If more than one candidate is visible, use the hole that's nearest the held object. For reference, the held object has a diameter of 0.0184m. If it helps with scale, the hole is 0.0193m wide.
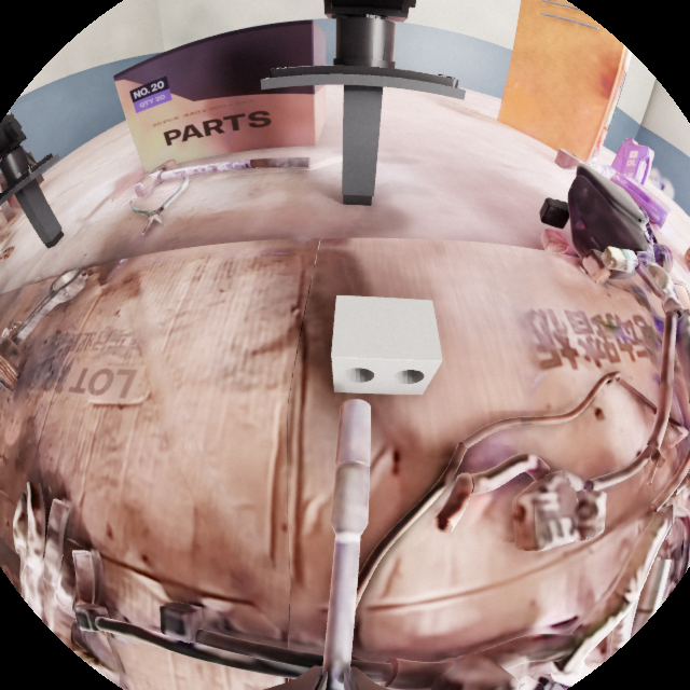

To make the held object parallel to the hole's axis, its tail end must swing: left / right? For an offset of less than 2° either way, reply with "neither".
neither
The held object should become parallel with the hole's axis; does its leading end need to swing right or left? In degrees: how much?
1° left
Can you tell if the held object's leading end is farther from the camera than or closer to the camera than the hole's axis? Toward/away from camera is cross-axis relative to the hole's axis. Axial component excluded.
farther
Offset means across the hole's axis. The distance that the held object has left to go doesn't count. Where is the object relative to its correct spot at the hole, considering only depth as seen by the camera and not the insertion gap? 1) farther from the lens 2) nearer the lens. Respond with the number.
1
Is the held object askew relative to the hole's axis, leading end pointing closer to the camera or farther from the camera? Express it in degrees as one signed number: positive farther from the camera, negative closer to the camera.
11
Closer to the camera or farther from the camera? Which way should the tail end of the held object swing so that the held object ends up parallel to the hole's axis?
farther
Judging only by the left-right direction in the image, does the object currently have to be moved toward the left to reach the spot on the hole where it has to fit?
No
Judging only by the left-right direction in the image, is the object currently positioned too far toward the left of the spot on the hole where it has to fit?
Yes
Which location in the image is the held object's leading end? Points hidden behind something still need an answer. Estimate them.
(355, 406)
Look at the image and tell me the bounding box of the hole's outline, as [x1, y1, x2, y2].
[342, 367, 374, 382]
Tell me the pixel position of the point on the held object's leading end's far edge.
(355, 414)
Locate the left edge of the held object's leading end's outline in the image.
(340, 406)
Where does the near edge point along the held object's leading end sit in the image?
(355, 398)
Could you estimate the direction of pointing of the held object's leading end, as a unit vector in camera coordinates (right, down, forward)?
[0.06, -0.71, 0.70]
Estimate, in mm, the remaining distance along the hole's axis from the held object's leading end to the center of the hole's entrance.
16.0 mm
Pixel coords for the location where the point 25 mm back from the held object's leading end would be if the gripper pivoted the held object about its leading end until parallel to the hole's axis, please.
(354, 447)
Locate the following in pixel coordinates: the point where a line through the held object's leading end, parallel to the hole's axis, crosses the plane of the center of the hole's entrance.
(356, 382)
